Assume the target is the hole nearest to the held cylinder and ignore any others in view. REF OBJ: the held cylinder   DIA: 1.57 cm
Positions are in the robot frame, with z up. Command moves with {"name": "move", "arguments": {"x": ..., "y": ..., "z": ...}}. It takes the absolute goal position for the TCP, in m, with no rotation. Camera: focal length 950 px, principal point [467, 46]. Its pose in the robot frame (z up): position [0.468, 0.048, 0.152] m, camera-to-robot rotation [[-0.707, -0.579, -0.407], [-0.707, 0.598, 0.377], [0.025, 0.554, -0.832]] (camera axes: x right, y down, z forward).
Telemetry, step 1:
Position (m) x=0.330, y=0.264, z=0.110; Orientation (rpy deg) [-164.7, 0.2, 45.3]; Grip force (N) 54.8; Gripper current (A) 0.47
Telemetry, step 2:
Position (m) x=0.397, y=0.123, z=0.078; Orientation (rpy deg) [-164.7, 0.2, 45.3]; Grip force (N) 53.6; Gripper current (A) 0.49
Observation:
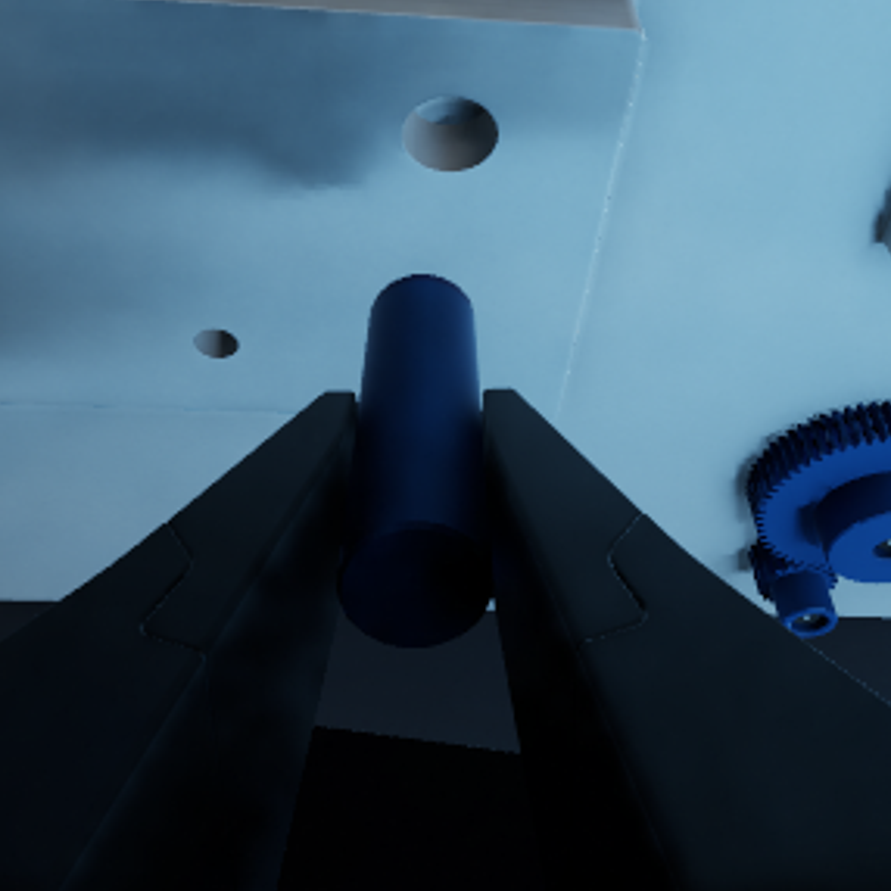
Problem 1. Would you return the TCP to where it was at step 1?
{"name": "move", "arguments": {"x": 0.330, "y": 0.264, "z": 0.110}}

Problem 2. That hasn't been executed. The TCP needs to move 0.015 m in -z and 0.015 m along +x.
{"name": "move", "arguments": {"x": 0.412, "y": 0.123, "z": 0.063}}
